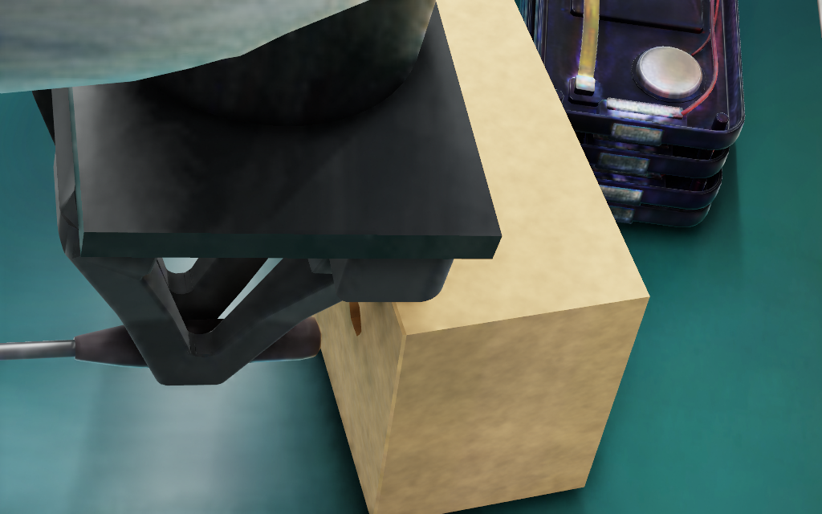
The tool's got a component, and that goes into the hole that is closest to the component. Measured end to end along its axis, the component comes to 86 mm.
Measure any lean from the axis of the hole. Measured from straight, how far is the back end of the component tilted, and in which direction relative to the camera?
4.9°, toward the camera
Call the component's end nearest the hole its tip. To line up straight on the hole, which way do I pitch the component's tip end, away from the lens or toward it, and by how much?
Toward the lens, 4.9°
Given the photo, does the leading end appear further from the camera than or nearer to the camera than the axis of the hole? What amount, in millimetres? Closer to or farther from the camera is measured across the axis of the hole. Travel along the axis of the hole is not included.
further, 4 mm
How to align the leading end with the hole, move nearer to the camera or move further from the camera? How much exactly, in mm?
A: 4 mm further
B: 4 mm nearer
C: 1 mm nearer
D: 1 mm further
B
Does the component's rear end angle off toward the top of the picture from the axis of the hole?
yes
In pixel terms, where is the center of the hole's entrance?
(355, 312)
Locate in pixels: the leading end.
(318, 337)
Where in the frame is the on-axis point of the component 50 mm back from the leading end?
(89, 347)
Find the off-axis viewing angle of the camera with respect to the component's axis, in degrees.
74.5°
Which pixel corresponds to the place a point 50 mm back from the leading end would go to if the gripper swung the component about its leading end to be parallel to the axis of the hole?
(89, 372)
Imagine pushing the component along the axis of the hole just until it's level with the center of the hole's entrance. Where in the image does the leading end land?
(353, 331)
